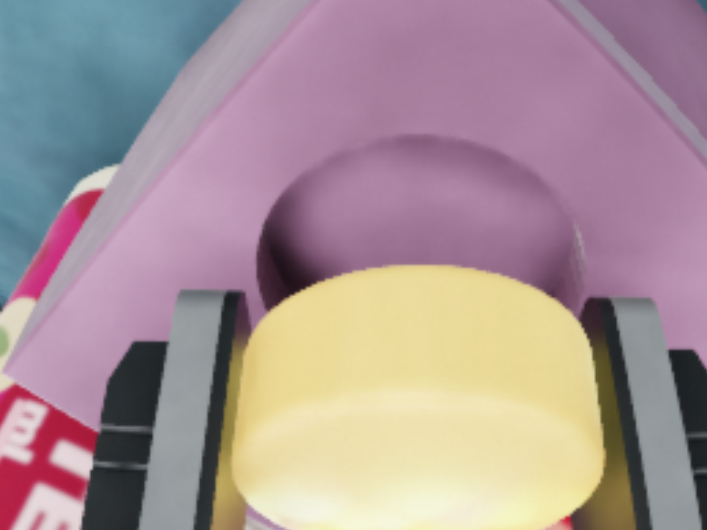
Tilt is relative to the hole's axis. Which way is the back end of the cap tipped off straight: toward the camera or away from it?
The back end is tipped away from the camera.

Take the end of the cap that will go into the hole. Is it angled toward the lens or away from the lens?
Toward the lens

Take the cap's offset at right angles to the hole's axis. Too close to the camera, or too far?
Too close.
